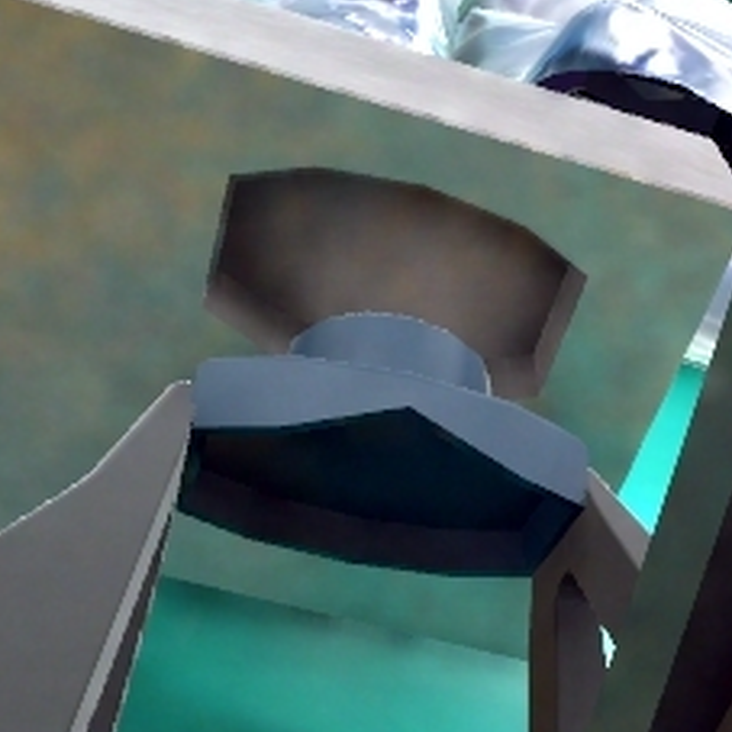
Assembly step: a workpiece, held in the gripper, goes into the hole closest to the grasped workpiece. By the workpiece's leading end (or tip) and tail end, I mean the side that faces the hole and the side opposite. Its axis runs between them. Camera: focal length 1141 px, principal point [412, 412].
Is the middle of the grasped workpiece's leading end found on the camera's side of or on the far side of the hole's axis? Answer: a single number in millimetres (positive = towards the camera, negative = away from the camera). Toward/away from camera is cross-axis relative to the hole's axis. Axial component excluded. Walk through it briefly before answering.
Leading end at [388, 364], hole at [392, 291]
Gap along the axis ≈ 17.9 mm
Pushed straight in, it lands at [394, 306]
Its miss has a component of 14.5 px away from the camera
Scale that way ≈ 5.91 px/mm
Offset = 14.5 / 5.91 = 2.5 mm
=> -2.5
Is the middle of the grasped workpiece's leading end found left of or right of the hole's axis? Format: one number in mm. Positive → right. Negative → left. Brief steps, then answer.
Leading end at [388, 364], hole at [392, 291]
Gap along the axis ≈ 17.9 mm
Pushed straight in, it lands at [394, 306]
Its miss has a component of 3.3 px right
Scale that way ≈ 6.57 px/mm
Offset = 3.3 / 6.57 = 0.5 mm
=> 0.5
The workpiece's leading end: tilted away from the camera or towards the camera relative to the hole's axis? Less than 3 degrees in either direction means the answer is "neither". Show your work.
If it were straight, the workpiece would be seen about 30° from end-on
It's seen about 52° from end-on
Its tail end leans 52 - 30 = 22° away from the camera, so its leading end points towards the camera
=> towards
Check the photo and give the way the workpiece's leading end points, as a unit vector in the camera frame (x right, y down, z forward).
[0.06, -0.81, 0.59]
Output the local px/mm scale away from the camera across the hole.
6.0
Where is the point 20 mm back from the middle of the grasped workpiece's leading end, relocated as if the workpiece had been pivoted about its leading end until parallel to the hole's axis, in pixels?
[381, 443]
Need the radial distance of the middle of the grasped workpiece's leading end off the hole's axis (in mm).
2.5 mm
